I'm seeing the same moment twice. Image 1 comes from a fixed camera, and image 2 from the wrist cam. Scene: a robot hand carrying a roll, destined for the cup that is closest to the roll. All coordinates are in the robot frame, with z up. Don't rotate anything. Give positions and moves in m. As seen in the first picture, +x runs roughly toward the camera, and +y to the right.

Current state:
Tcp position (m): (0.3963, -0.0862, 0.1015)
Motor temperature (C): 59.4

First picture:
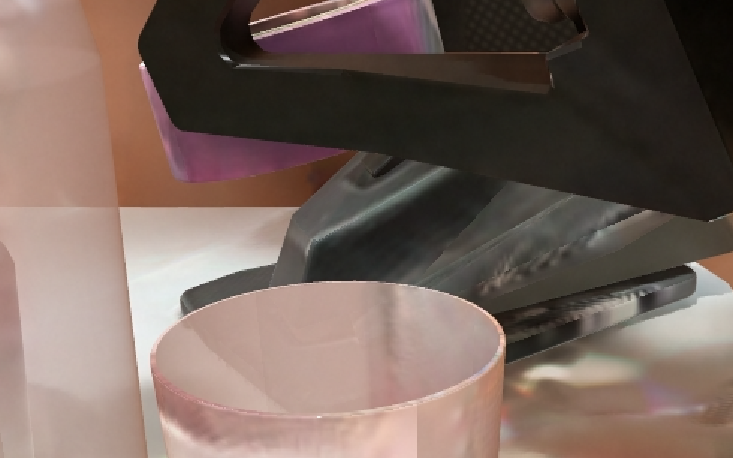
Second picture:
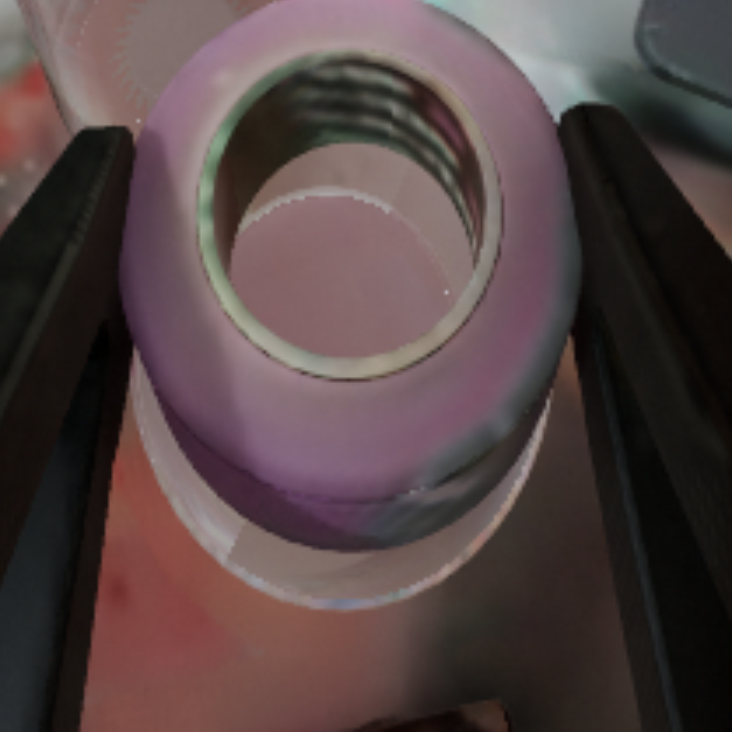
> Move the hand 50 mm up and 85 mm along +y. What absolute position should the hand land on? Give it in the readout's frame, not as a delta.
(0.3963, -0.0012, 0.1515)
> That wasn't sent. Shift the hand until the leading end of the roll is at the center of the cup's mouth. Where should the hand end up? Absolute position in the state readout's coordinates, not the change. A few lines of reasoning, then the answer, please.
Now at (0.3963, -0.0862, 0.1015)
Move by (-0.0011, 0.0001, -0.0326)
x: 0.3963 - 0.0011 = 0.3952
y: -0.0862 + 0.0001 = -0.0861
z: 0.1015 - 0.0326 = 0.0689
Final answer: (0.3952, -0.0861, 0.0689)
